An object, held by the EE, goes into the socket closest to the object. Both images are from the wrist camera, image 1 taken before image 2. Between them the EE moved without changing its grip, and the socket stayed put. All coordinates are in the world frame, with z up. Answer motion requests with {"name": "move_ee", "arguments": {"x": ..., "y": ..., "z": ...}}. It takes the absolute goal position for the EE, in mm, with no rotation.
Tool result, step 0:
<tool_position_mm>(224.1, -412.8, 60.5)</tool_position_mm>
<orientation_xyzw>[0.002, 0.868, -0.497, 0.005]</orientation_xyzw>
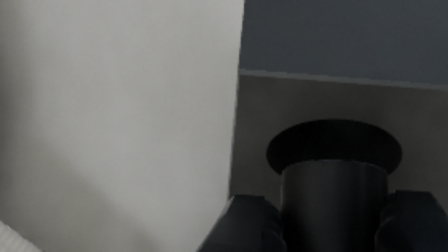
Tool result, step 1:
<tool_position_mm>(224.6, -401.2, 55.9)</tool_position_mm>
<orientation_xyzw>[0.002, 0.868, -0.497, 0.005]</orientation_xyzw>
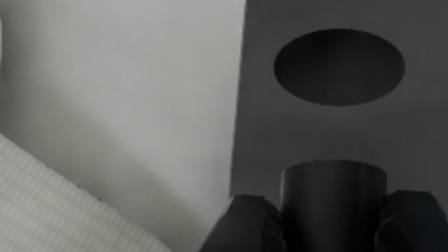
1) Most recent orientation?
[0.002, 0.868, -0.497, 0.005]

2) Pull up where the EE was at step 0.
(224.1, -412.8, 60.5)

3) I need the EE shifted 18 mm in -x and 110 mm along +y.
{"name": "move_ee", "arguments": {"x": 206.6, "y": -291.2, "z": 55.9}}
